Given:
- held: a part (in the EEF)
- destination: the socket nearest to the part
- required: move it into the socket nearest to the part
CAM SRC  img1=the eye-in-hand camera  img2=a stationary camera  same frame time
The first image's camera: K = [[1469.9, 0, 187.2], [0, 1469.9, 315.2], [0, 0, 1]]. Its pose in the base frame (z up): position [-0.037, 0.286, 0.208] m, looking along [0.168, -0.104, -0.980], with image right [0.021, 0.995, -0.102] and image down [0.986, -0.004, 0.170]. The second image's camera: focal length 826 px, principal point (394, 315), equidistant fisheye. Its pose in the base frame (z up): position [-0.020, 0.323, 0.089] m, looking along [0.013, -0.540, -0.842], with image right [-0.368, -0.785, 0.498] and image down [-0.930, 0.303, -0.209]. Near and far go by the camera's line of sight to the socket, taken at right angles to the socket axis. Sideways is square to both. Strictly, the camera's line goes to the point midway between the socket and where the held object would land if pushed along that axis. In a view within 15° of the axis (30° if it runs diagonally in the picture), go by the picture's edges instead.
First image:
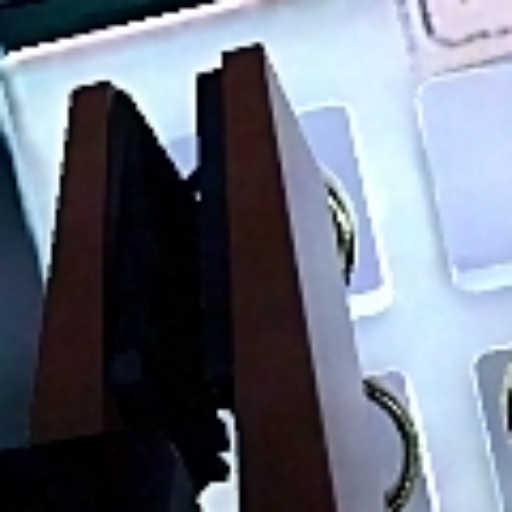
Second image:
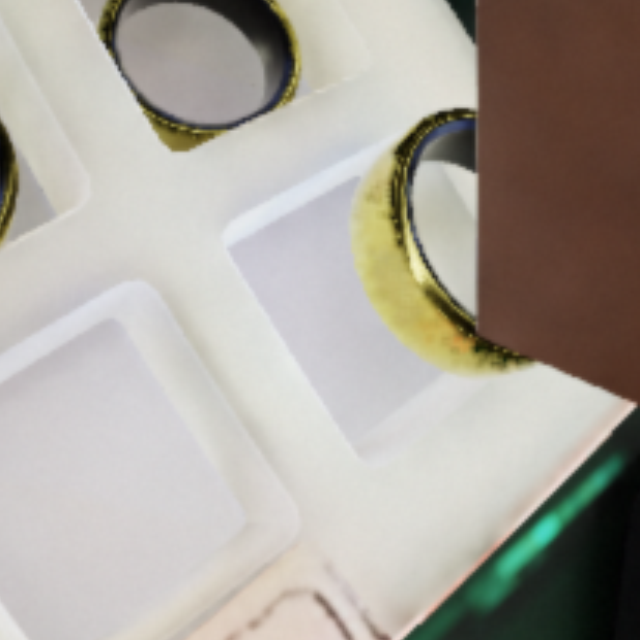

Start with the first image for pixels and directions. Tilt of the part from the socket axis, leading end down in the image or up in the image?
Up

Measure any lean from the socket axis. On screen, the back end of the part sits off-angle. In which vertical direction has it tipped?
Down
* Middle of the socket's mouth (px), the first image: (268, 227)
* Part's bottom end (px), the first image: (262, 237)
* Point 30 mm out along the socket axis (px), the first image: (255, 257)
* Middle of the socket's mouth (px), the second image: (394, 287)
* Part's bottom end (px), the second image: (459, 256)
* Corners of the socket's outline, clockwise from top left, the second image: (216, 233), (415, 126), (540, 333), (370, 474)
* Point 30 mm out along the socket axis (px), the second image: (597, 191)
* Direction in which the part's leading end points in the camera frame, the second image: [-0.53, 0.31, 0.79]
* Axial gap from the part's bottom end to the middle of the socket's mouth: 12 mm
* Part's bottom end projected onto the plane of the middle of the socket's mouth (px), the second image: (394, 287)
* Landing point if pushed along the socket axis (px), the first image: (267, 227)

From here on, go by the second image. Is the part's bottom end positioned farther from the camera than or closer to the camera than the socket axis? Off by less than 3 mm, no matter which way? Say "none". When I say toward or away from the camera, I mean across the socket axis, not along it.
none
